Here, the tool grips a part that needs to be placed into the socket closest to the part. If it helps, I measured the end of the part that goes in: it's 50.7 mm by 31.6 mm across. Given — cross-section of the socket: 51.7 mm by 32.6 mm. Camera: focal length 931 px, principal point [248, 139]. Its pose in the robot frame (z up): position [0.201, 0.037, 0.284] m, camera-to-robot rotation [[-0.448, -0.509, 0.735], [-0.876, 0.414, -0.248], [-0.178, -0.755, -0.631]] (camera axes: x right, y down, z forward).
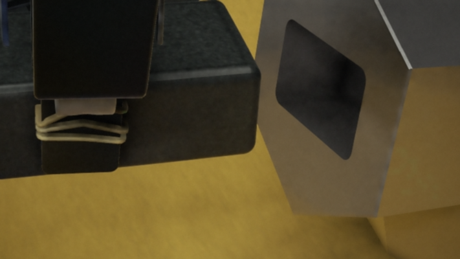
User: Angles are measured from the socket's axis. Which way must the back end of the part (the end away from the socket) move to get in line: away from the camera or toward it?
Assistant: Toward it
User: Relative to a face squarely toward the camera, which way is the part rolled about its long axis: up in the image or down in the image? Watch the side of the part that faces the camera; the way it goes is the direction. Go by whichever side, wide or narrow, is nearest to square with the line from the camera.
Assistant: Down
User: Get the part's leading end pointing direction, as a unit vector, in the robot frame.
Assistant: [-0.19, -0.95, -0.26]
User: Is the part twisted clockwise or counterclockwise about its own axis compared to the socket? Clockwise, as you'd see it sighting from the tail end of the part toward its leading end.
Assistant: Clockwise
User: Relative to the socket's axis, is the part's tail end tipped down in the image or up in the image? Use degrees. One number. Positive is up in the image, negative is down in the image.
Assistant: -1
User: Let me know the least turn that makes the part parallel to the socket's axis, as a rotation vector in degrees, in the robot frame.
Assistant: [7, -4, 10]
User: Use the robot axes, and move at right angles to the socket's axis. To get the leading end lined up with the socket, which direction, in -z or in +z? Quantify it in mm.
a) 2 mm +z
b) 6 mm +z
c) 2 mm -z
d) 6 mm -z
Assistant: d
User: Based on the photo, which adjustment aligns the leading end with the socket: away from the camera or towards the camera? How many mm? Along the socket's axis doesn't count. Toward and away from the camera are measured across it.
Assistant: Away, 2 mm
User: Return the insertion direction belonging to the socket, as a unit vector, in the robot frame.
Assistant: [0.00, -0.92, -0.39]
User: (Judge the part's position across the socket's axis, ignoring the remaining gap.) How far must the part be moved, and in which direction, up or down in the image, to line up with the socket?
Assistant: 6 mm down
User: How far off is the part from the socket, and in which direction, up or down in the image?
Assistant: 6 mm up
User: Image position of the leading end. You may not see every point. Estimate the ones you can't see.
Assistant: [240, 73]
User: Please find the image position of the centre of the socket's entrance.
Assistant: [317, 87]
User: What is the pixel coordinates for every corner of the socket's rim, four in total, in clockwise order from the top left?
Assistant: [287, 15], [368, 72], [348, 164], [273, 99]
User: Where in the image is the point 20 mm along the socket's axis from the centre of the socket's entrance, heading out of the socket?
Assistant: [266, 90]
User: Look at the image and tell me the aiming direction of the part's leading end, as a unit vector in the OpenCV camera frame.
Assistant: [0.96, -0.10, 0.26]
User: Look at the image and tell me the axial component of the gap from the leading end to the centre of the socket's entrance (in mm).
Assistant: 30 mm
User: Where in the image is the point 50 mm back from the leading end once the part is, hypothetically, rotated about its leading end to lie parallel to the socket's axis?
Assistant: [93, 82]
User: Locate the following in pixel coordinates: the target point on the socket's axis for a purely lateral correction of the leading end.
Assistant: [239, 92]
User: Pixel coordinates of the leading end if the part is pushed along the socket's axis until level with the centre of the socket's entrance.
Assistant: [319, 68]
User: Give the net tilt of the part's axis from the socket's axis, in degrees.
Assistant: 13 degrees
